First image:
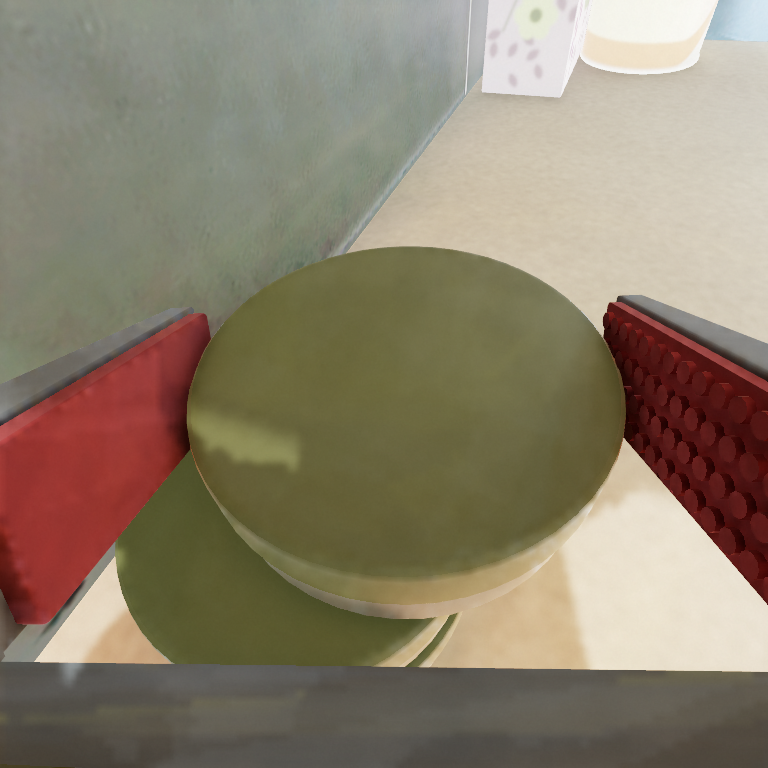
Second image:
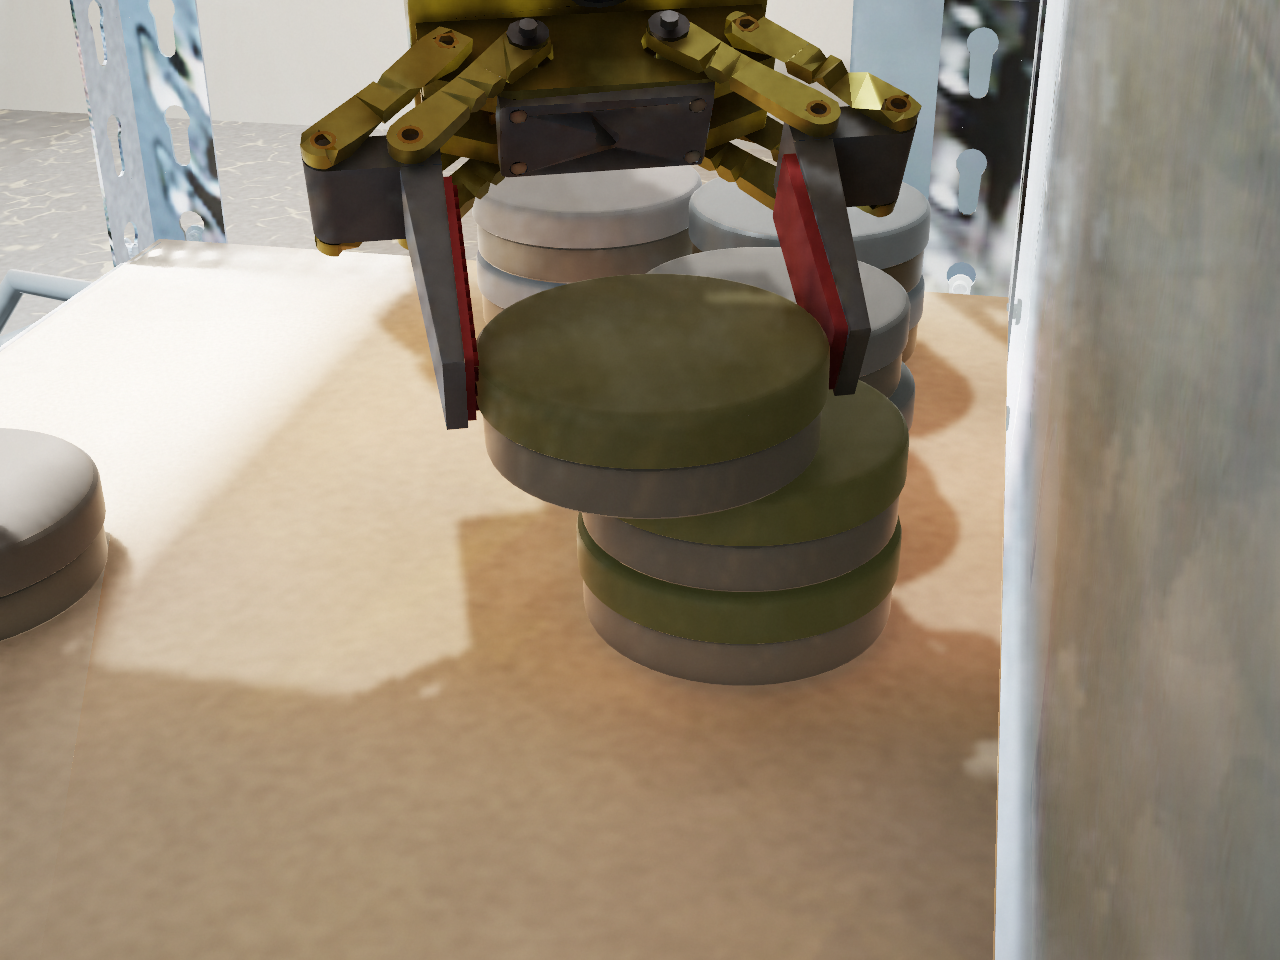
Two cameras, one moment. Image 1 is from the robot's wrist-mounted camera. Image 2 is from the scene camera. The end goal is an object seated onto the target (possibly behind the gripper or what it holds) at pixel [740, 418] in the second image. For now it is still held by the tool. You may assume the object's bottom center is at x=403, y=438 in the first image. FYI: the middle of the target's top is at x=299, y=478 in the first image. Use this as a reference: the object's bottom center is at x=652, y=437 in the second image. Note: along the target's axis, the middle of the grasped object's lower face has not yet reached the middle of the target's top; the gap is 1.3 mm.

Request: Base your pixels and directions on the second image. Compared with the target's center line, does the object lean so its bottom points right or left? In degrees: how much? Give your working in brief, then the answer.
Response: Bottom at x=652, y=437
20 mm back along its center line: x=651, y=358
If it were straight, that would be at x=652, y=357
The difference has a component of 1.2 px left
At about 4.49 px/mm, that's 1.2 / 4.49 = 0.3 mm
Its top leans asin(0.3 / 20) = 1° that way, so its bottom points right
=> 1° right
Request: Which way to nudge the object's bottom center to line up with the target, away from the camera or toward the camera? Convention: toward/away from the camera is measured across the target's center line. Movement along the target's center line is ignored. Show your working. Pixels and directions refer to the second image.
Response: The second image: bottom at x=652, y=437, target at x=740, y=418
The first image: bottom at x=403, y=438, target at x=299, y=478
Let g be the gap along the axis, d the offset away from the second image's camera, and s the offset to the right in the second image
s ≈ -20.4 mm
In the second image it looks -4.8 mm out along the axis: 0.9 g + 0.43 d + 0.01 s = -4.8
In the first image it looks -0.9 mm out along the axis: 0.54 g - 0.67 d + 0.51 s = -0.9
Solving: g = 1.2 mm, d = -13.2 mm
=> Away
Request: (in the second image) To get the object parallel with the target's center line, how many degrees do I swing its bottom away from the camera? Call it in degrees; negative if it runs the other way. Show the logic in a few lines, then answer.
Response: If it were straight, the object would be seen about 64° from end-on
It's seen about 62° from end-on
Its top leans 64 - 62 = 2° toward the camera, so its bottom points away from the camera
=> -2
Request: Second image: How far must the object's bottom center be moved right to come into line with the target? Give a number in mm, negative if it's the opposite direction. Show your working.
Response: Bottom at x=652, y=437, target at x=740, y=418
Gap along the axis ≈ 1.3 mm
Pushed straight on, it lands at x=652, y=442
Its miss has a component of 87.7 px left
Scale that way ≈ 4.3 px/mm
Offset = 87.7 / 4.3 = 20.4 mm
=> 20.4
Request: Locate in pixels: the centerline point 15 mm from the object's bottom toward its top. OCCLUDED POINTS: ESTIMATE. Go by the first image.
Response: x=402, y=395
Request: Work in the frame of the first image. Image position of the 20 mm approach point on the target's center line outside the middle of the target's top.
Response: x=277, y=424
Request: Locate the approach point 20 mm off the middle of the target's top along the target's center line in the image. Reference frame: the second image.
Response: x=742, y=340
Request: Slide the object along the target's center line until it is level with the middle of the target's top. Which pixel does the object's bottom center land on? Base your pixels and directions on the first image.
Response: x=403, y=442
